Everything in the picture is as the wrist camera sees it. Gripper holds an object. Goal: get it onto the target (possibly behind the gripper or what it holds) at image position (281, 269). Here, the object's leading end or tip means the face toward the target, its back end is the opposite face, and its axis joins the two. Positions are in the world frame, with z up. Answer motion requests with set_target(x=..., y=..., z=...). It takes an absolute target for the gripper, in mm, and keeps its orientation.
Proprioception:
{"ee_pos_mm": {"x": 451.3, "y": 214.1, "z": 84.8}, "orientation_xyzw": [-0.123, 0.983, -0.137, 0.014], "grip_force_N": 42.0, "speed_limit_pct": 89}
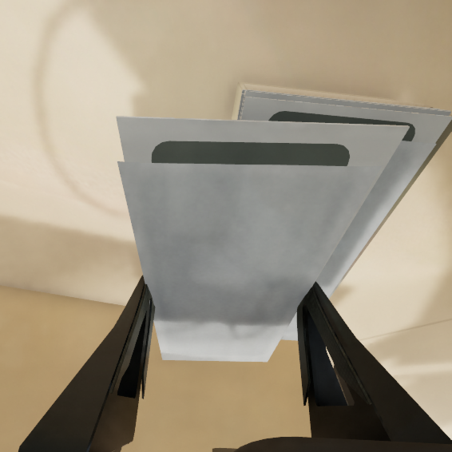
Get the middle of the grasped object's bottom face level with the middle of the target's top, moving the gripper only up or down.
set_target(x=451.3, y=214.1, z=58.5)
